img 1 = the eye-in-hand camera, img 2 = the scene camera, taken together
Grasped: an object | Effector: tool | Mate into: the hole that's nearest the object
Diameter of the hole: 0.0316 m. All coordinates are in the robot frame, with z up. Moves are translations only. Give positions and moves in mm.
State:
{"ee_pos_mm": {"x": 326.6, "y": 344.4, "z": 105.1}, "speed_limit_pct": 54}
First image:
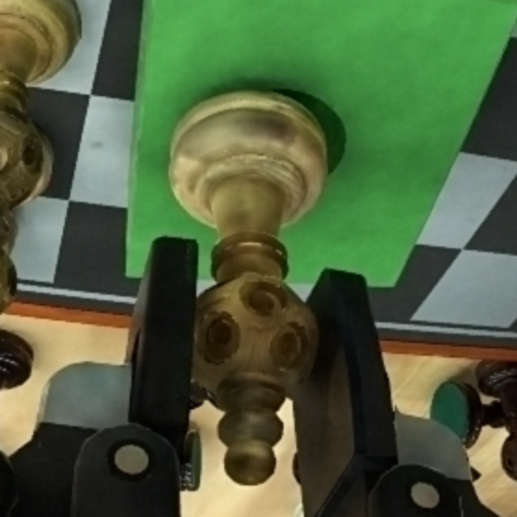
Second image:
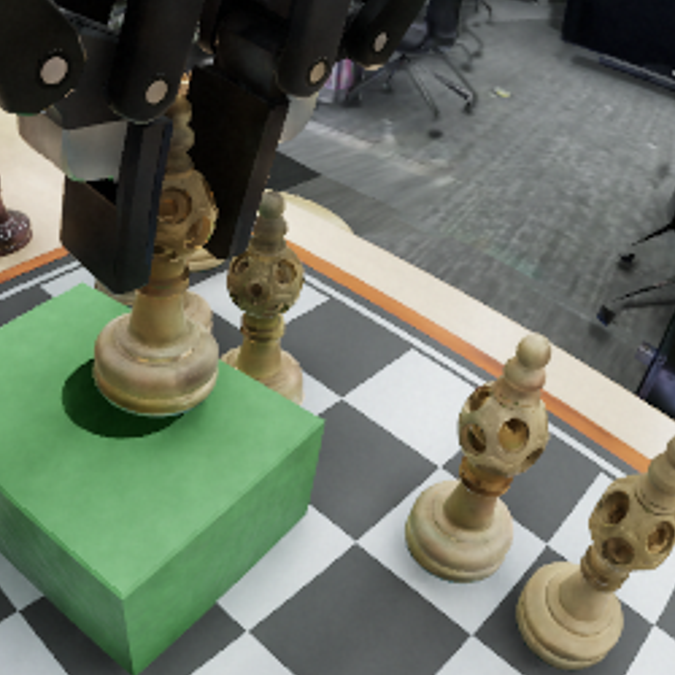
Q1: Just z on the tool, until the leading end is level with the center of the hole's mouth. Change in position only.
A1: {"x": 0.0, "y": 0.0, "z": -4.6}
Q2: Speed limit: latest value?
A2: 54%
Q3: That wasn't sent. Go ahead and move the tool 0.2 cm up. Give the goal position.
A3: {"x": 326.6, "y": 344.4, "z": 107.1}
